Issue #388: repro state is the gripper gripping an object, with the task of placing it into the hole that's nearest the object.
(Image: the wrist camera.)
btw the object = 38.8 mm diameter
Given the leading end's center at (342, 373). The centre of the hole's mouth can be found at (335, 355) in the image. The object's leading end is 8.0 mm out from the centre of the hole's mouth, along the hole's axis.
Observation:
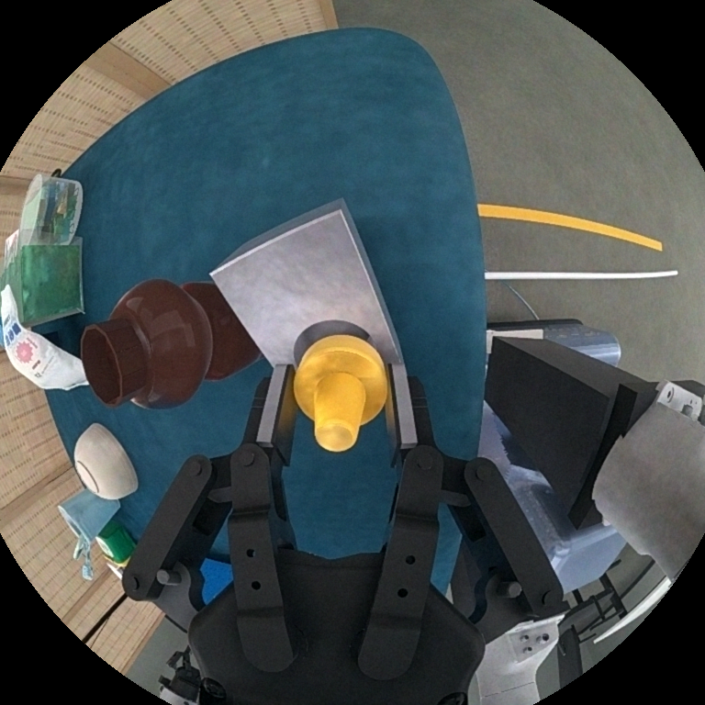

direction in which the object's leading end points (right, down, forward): [0.01, -0.39, 0.92]
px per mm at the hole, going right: 2.1
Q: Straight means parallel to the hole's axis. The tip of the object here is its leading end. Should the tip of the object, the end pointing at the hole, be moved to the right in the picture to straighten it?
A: No
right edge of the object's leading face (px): (383, 375)
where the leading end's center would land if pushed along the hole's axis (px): (342, 362)
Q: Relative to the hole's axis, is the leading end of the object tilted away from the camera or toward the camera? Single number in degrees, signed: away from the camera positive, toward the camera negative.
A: +15
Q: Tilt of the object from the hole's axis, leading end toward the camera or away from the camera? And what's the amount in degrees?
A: away, 15 degrees
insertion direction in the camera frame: [-0.02, -0.62, 0.79]
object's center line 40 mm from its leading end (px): (336, 428)
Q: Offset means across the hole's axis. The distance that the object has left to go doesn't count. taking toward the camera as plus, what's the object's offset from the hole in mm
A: -3.9 mm
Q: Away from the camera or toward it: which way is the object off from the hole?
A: away
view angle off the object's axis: 28 degrees
